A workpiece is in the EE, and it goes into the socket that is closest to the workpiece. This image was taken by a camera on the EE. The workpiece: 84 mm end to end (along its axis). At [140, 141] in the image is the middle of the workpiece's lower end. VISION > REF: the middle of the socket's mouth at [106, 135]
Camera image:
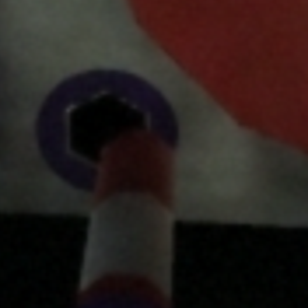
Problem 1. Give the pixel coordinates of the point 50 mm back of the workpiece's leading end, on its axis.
[126, 287]
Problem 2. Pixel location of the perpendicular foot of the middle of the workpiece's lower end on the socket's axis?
[104, 147]
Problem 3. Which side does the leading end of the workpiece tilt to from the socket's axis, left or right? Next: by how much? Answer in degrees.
0.0°
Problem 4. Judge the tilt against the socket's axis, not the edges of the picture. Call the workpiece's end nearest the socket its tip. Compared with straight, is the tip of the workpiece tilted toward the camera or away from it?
The tip is tilted 1.9° toward the camera.
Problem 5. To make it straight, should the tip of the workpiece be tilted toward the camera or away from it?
The tip should be tilted 1.9° away from the camera.
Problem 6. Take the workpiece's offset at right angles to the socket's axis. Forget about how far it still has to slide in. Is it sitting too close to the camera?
Yes
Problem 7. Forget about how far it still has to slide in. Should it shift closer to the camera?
No
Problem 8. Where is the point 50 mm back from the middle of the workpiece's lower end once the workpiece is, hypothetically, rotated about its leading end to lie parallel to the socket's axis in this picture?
[127, 279]
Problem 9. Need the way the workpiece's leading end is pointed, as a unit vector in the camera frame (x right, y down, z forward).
[0.07, -0.55, 0.83]
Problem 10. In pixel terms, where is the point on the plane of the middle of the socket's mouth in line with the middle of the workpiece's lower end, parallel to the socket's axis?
[141, 129]
